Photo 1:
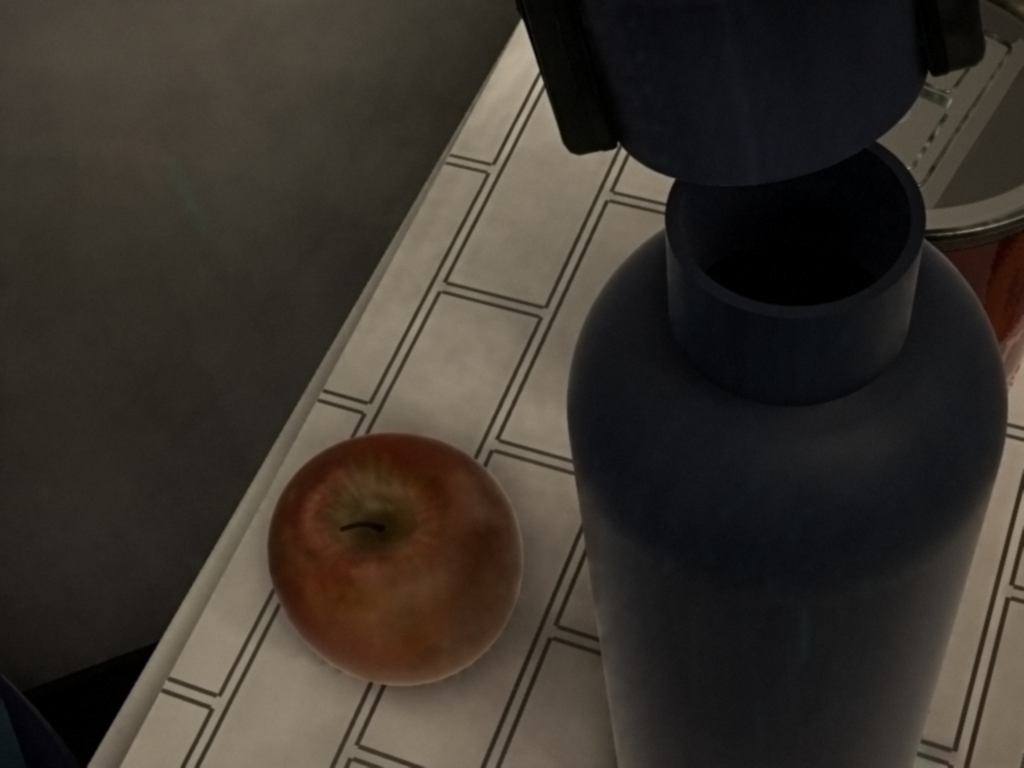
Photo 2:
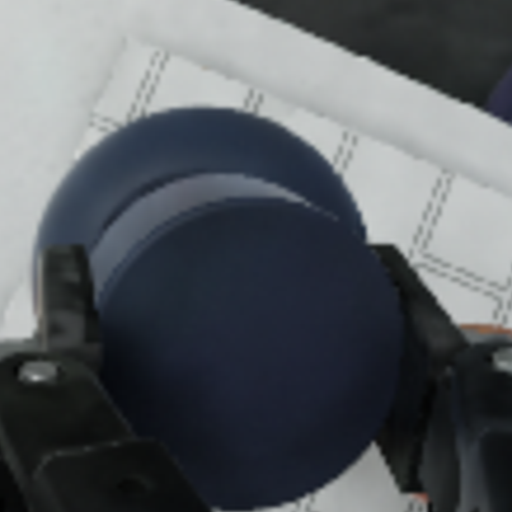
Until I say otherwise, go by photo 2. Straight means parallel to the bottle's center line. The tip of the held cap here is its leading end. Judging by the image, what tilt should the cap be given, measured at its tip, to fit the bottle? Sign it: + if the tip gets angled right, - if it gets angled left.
9°

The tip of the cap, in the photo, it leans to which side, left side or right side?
left

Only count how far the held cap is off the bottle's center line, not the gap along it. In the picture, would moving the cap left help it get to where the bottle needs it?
Yes

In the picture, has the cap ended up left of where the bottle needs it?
No

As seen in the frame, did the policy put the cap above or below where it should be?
Below

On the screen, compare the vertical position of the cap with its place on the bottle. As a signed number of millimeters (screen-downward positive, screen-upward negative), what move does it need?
-5 mm

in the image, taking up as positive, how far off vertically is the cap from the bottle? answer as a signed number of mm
-5 mm

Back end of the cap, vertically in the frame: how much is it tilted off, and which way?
11°, down

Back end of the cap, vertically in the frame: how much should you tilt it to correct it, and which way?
11°, up
